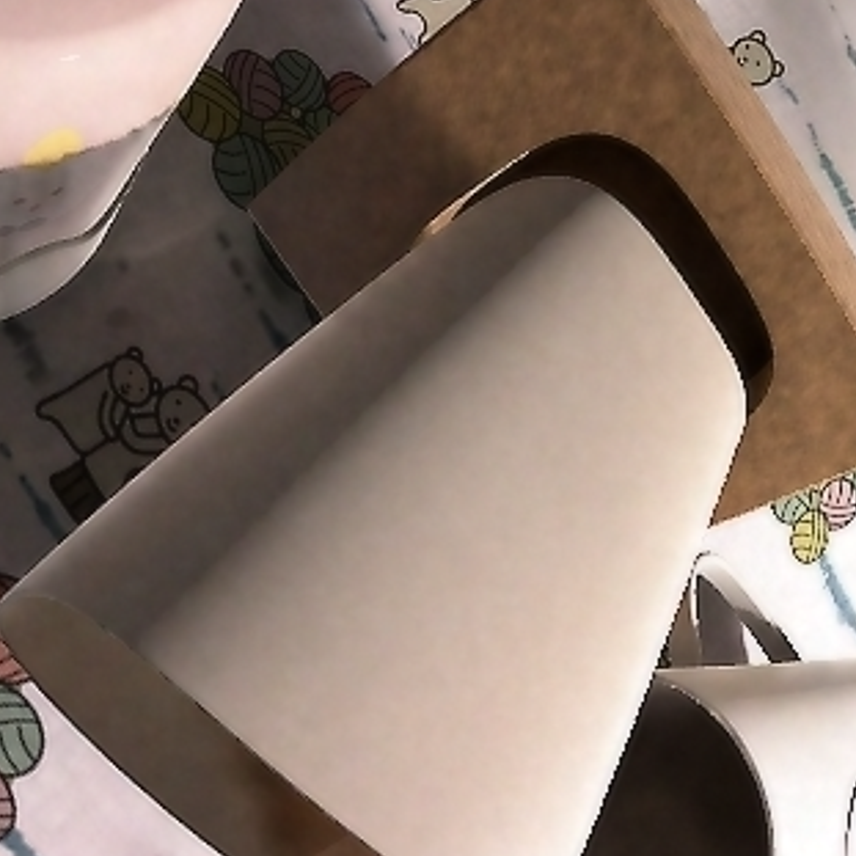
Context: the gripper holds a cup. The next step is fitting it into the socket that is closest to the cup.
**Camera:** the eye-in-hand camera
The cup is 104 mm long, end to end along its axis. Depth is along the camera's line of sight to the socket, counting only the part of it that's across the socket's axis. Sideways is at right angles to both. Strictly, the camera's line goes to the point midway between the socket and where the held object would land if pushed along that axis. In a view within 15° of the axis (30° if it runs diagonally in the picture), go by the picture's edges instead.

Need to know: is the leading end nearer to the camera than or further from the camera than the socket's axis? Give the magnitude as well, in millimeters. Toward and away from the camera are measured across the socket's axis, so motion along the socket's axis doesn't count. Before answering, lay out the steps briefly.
Leading end at (559,352), socket at (577,328)
Gap along the axis ≈ 5.1 mm
Pushed straight in, it lands at (567,341)
Its miss has a component of 16.5 px further from the camera
Scale that way ≈ 4.27 px/mm
Offset = 16.5 / 4.27 = 3.9 mm
Answer: further, 3.9 mm
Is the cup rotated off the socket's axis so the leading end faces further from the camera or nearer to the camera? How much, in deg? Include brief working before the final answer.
Leading end at (559,352)
50 mm back along its center line: (429,523)
If it were straight, that would be at (448,503)
The difference has a component of 29.3 px further from the camera
At about 4.47 px/mm, that's 29.3 / 4.47 = 6.6 mm
Its tail end leans asin(6.6 / 50) = 8° that way, so its leading end points nearer to the camera
Answer: nearer, 8°
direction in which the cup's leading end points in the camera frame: [0.34, -0.52, 0.79]
